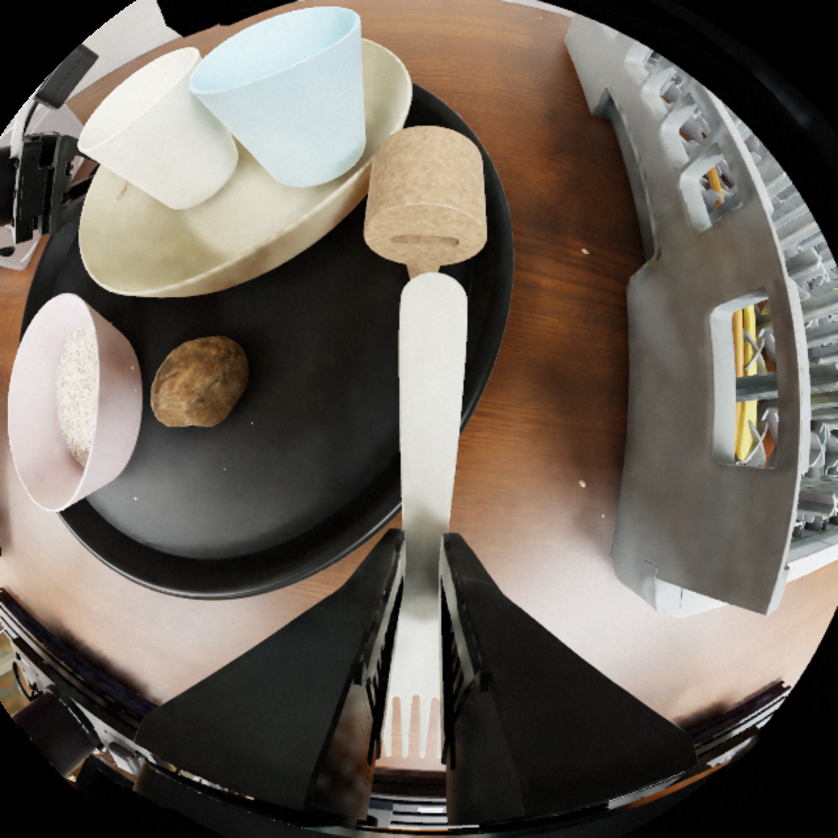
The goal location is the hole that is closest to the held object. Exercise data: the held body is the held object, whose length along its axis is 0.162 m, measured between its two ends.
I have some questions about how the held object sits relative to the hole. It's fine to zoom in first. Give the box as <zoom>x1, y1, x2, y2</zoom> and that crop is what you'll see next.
<zoom>330, 180, 700, 550</zoom>
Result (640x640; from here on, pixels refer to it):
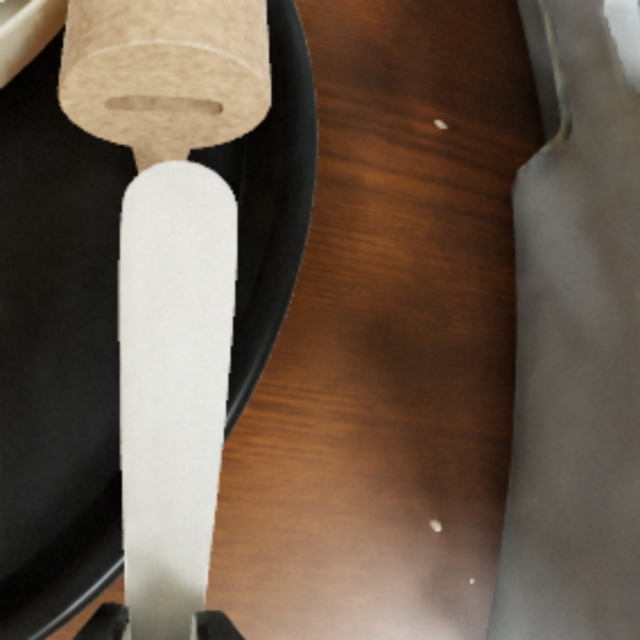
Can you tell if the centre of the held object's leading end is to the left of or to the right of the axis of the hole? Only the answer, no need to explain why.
Right
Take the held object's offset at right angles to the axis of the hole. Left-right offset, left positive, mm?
-3.8 mm
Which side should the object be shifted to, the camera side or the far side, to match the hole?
The camera side, 6.0 mm.
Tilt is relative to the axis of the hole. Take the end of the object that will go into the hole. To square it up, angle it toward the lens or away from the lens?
Toward the lens
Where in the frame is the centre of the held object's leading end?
[181, 163]
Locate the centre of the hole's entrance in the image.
[164, 104]
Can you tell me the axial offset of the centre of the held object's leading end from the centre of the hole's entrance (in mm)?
10.5 mm
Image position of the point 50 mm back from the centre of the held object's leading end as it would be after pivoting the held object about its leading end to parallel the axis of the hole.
[174, 411]
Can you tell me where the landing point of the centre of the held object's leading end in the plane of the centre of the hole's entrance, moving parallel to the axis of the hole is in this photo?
[182, 119]
